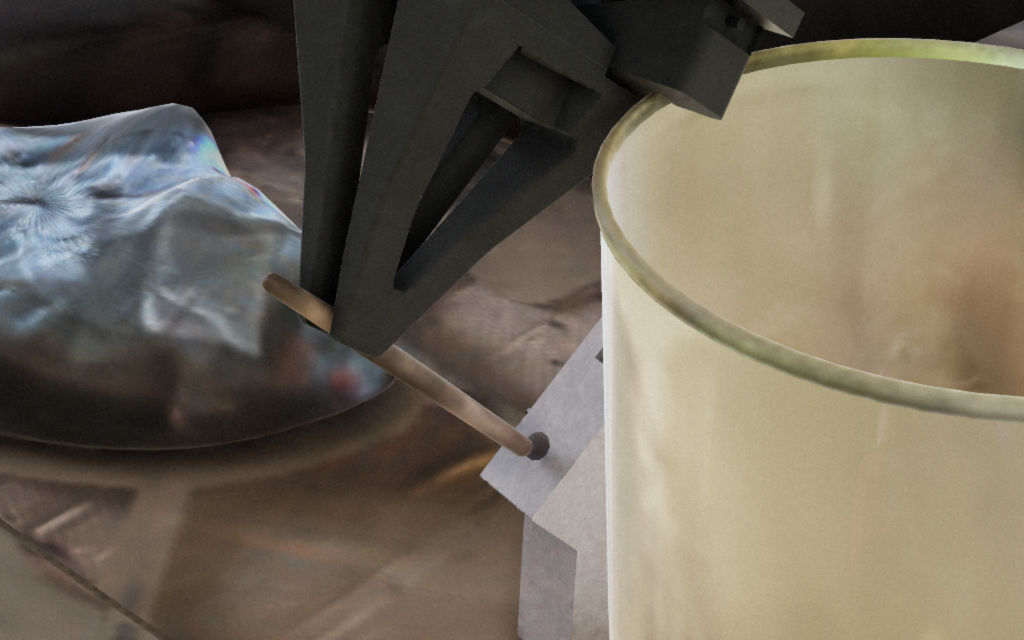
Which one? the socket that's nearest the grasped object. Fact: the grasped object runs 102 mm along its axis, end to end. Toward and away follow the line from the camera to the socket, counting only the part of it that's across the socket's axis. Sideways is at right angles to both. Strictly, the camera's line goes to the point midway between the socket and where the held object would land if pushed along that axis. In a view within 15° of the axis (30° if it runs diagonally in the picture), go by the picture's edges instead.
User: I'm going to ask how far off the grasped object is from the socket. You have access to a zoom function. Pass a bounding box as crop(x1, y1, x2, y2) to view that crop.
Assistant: crop(450, 380, 560, 490)
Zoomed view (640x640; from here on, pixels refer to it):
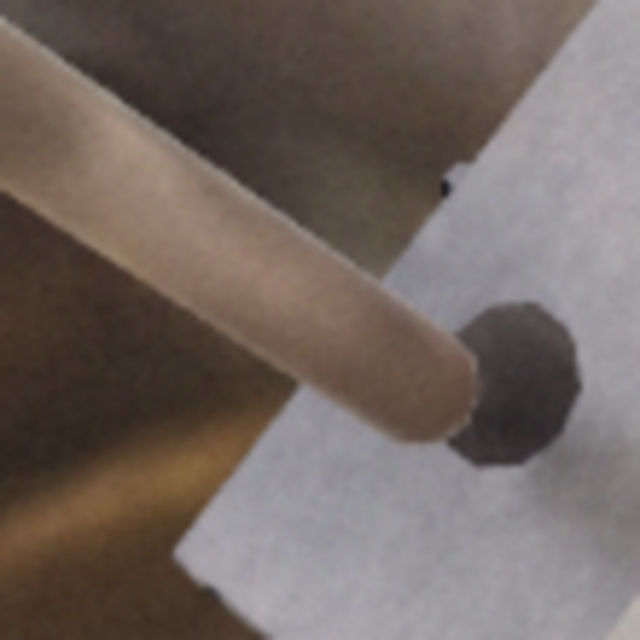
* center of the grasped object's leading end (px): (449, 405)
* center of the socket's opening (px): (504, 386)
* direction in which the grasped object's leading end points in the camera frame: [0.52, 0.37, 0.77]
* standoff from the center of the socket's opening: 2 mm
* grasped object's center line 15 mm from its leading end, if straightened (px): (258, 270)
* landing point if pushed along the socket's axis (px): (480, 427)
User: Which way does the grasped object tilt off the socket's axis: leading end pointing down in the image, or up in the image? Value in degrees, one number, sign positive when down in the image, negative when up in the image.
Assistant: -1
